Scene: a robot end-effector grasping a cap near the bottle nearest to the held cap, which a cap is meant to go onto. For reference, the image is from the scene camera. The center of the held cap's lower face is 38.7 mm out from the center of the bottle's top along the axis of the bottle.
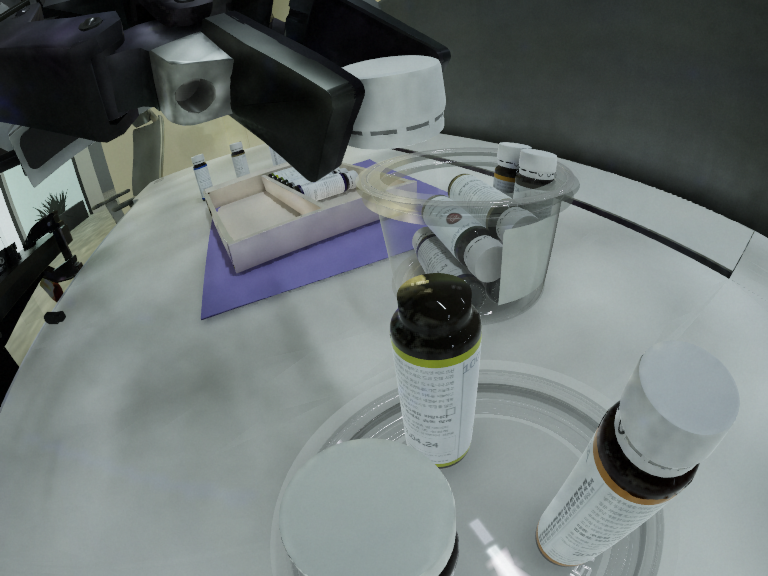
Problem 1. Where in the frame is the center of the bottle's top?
(434,292)
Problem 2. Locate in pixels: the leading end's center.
(392,129)
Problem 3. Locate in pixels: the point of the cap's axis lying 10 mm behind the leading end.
(385,82)
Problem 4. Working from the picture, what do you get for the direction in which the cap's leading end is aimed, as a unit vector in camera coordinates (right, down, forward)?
[0.15, 0.68, 0.72]
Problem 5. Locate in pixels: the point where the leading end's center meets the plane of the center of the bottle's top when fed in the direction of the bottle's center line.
(410,289)
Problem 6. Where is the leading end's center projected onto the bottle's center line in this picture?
(421,127)
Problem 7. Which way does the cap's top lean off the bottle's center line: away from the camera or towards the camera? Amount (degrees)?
13° towards
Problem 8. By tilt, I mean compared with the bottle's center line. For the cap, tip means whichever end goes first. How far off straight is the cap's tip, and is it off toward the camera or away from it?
13°, away from the camera
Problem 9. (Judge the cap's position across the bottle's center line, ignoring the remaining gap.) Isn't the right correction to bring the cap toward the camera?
Yes
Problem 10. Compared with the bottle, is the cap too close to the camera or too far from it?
Too far
